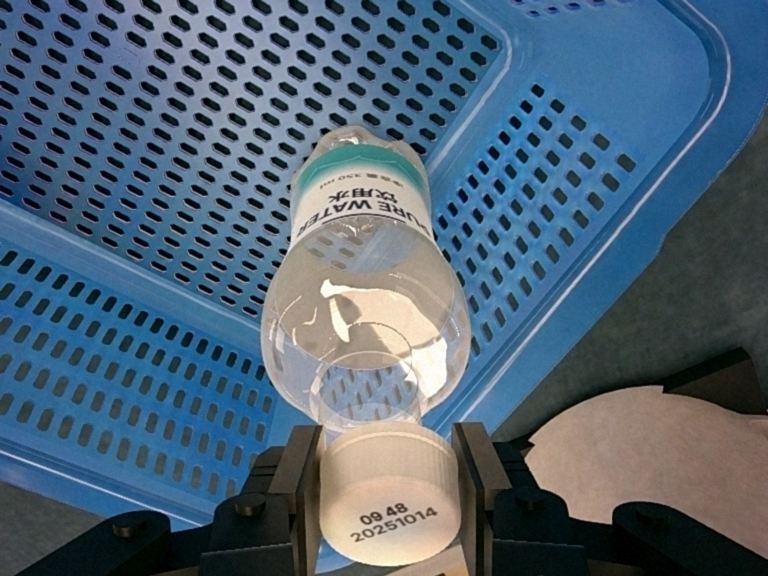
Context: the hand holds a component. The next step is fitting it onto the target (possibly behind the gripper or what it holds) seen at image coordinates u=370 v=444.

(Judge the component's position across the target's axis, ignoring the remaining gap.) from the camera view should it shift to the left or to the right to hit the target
to the left

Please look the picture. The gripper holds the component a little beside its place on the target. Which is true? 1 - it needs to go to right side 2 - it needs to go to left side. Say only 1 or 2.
2

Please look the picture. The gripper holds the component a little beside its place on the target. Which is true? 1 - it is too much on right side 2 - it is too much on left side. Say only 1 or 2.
1

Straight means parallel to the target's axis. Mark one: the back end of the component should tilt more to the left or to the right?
right

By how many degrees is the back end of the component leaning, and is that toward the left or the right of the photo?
2°, toward the left.

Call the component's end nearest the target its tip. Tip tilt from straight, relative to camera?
5° toward the camera.

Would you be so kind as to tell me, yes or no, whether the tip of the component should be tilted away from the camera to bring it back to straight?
Yes
